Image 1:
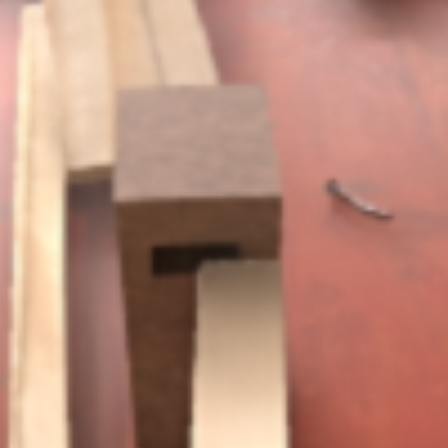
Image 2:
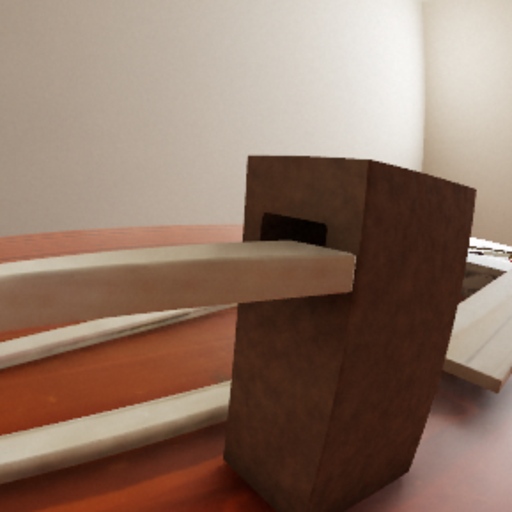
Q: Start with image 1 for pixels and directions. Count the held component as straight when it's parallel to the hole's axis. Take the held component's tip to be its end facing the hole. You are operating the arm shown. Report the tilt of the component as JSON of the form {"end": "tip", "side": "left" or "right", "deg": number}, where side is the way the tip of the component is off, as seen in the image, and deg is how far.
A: {"end": "tip", "side": "right", "deg": 3.5}
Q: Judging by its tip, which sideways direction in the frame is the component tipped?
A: Right
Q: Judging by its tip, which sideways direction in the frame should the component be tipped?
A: Left
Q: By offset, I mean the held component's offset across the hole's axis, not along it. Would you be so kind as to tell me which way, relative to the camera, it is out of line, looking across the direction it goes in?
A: Away from the camera
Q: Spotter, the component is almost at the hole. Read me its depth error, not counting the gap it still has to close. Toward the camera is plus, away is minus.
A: -3.3 mm
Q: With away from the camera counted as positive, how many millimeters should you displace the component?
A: -3.3 mm
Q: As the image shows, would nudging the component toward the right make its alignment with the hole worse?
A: Yes
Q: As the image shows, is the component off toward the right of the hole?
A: Yes
